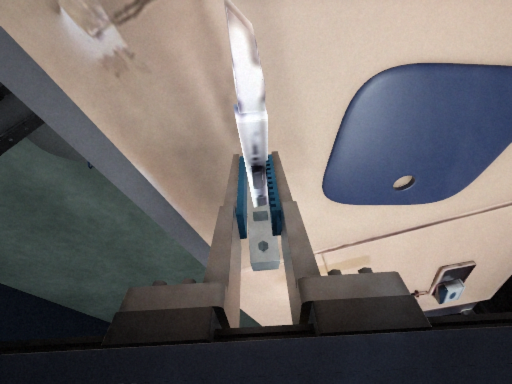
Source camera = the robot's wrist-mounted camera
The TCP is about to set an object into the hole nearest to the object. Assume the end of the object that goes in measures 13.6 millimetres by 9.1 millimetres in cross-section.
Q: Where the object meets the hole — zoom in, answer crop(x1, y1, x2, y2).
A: crop(190, 150, 290, 250)
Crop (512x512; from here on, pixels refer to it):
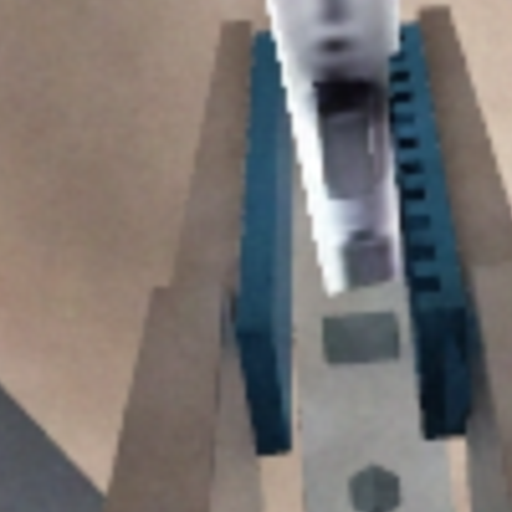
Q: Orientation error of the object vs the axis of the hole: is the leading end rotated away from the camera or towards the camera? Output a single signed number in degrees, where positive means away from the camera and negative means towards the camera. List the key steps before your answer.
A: If it were straight, the object would be seen about 27° from end-on
It's seen about 17° from end-on
Its tail end leans 27 - 17 = 10° towards the camera, so its leading end points away from the camera
=> 10
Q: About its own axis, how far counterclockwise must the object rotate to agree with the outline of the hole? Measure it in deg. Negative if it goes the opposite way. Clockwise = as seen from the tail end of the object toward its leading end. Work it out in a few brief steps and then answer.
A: Across its leading end, its midline runs from (323, 273) to (395, 259)
Matched to the hole, that would run from (322, 269) to (396, 262)
So it's rolled about 6° counterclockwise
=> -6
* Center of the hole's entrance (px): (361, 337)
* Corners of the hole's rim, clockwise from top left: (321, 316), (396, 309), (401, 359), (325, 366)
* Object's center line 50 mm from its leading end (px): (351, 159)
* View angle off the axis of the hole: 23°
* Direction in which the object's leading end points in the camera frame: [0.04, 0.34, 0.94]
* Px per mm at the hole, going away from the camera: 4.5
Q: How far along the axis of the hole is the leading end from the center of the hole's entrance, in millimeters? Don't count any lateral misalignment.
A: Unclear at this size: roughly 19 to 43 mm. A closer look would settle it.
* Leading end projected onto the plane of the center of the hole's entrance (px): (364, 334)
